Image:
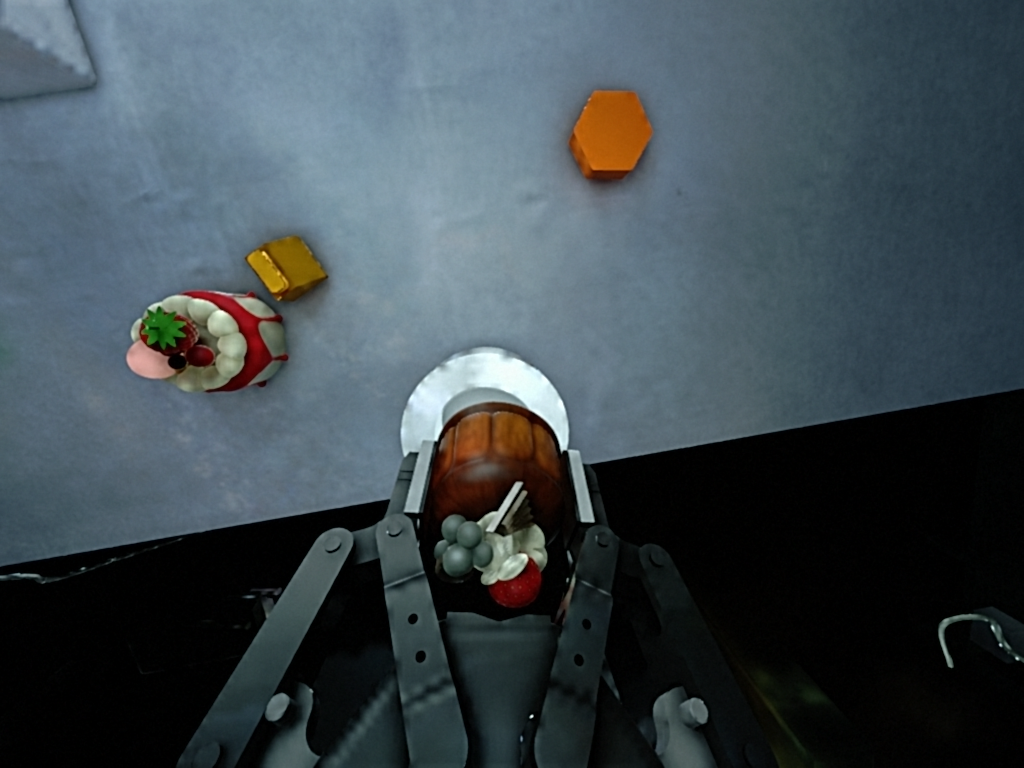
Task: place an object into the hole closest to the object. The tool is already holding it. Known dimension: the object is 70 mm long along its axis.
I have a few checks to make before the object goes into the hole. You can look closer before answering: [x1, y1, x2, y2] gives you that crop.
[340, 260, 680, 600]
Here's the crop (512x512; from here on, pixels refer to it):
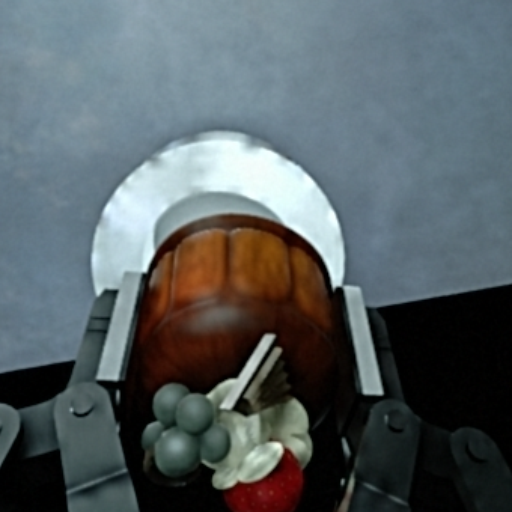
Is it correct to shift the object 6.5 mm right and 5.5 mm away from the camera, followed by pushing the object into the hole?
Not yet. That move goes the wrong way. Swing the object's rear end 3 degrees right and 12 degrees toward the camera, pivoting on its leading end. Move the object 6.5 mm left and 5.5 mm away from the camera. Then push it straight in.
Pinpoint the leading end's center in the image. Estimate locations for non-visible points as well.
(237, 295)
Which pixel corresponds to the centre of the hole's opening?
(220, 266)
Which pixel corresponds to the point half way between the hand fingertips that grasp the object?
(240, 304)
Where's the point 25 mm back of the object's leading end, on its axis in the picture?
(235, 344)
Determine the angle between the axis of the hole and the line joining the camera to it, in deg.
19 degrees
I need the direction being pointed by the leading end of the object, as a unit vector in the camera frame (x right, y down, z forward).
[-0.01, -0.38, 0.92]
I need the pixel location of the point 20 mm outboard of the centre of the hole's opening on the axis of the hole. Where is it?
(219, 283)
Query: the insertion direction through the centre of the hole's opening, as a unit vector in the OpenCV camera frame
[-0.07, -0.18, 0.98]
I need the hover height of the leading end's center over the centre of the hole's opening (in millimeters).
45.9 mm
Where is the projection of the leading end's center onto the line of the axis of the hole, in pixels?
(219, 311)
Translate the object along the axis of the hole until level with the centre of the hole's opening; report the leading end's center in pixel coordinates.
(235, 253)
